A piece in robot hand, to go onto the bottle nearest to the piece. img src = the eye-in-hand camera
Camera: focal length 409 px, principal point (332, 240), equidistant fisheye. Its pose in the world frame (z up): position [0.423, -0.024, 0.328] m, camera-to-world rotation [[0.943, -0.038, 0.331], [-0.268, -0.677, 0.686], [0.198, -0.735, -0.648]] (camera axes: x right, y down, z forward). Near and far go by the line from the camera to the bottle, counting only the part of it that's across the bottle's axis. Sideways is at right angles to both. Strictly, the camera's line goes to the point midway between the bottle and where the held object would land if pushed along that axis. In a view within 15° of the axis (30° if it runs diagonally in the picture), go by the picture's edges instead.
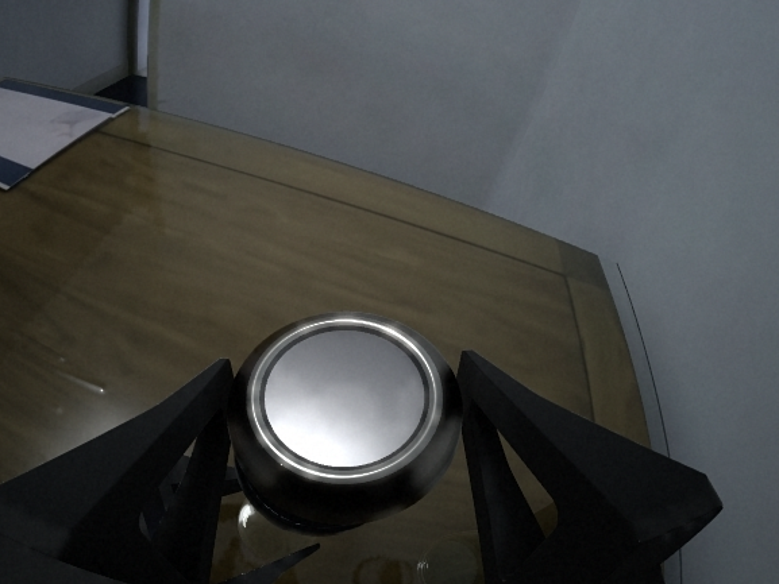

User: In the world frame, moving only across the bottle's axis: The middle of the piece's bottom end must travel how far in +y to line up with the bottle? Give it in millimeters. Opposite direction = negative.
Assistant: +0.1
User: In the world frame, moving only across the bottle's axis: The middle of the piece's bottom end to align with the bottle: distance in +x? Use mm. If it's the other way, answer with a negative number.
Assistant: -0.6
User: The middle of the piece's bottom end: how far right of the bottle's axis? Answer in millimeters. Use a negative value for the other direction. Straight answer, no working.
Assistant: +0.5
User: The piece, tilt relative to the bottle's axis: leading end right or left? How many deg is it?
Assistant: right, 13°
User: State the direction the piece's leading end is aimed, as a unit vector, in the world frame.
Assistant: [0.21, -0.10, -0.97]
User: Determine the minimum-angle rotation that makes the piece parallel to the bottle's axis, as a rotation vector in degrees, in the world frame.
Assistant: [6, 12, 0]
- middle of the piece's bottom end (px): (344, 413)
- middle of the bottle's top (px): (322, 449)
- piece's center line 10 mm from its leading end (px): (344, 395)
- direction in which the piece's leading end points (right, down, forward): [0.03, 0.78, 0.63]
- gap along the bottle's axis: 31.3 mm
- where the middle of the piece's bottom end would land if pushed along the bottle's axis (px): (324, 449)
